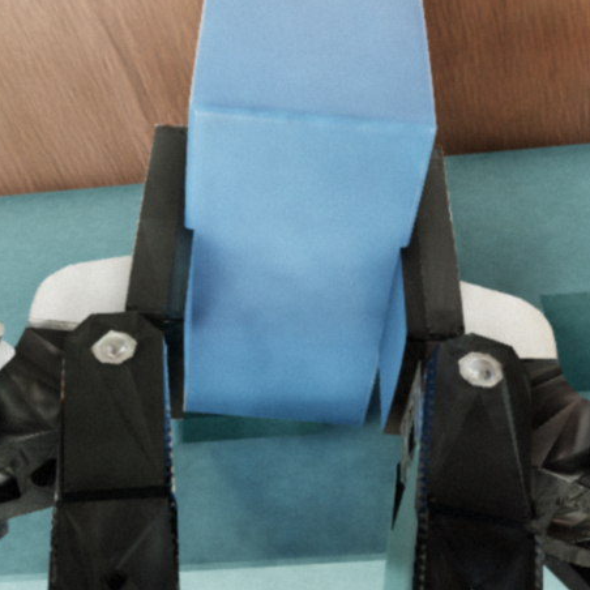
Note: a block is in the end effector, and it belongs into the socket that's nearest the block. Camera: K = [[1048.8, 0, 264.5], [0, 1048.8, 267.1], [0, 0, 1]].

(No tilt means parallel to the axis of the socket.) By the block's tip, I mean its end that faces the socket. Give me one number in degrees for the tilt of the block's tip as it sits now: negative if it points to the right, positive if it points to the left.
+10°
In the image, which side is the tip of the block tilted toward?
Left
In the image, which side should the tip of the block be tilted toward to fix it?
Right
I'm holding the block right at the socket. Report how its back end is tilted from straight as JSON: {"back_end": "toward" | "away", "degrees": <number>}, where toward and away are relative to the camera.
{"back_end": "toward", "degrees": 4}
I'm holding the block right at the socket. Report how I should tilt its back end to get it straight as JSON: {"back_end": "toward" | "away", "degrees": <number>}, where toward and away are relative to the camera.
{"back_end": "away", "degrees": 4}
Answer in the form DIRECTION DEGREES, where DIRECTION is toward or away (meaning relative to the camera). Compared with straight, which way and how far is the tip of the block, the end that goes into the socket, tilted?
away 4
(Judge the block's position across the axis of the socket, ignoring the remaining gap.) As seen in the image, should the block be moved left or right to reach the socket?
Left
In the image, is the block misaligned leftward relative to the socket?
No
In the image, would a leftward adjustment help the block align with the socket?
Yes
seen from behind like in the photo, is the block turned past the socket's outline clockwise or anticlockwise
clockwise
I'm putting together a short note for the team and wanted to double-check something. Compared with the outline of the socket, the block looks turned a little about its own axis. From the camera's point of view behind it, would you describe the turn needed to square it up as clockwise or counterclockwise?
Counterclockwise
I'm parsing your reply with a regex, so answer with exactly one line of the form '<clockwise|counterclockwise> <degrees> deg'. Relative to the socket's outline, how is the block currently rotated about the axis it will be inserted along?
clockwise 3 deg
